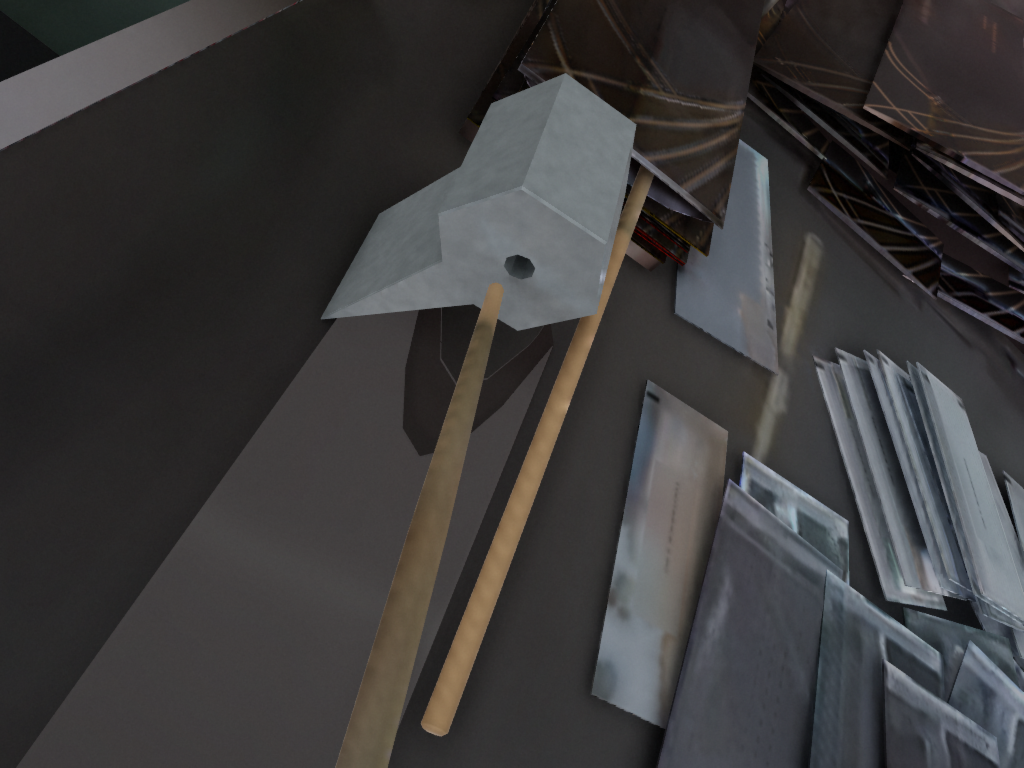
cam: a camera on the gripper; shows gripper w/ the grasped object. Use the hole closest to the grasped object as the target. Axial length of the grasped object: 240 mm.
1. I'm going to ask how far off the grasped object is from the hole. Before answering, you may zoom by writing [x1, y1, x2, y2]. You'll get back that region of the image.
[360, 190, 590, 420]
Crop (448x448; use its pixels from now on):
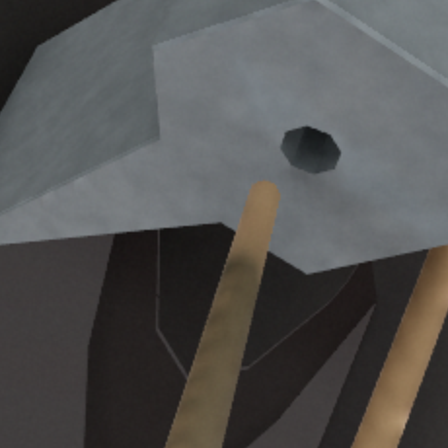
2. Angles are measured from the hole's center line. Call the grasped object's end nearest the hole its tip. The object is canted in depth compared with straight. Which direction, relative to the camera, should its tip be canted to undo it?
Toward the camera
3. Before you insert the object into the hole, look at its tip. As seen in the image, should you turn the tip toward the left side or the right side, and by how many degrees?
The right side, 3 degrees
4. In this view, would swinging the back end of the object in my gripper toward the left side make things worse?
No
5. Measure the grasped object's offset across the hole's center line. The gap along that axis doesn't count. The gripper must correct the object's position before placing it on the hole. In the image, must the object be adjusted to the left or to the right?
To the right
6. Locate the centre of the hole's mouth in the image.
[310, 150]
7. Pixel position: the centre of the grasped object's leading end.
[266, 189]
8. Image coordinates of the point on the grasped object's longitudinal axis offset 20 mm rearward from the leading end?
[232, 309]
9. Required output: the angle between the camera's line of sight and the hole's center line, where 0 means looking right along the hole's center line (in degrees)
44
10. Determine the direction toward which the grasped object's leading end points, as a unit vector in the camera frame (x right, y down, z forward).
[0.13, -0.63, 0.77]
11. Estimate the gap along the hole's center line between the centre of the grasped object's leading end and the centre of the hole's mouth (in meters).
0.0069
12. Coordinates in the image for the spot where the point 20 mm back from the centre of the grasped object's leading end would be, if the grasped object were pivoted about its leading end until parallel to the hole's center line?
[210, 340]
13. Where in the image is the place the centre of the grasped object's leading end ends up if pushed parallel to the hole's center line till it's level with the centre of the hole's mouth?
[283, 142]
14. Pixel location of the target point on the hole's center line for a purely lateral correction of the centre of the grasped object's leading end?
[294, 196]
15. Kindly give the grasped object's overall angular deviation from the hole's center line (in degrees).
13
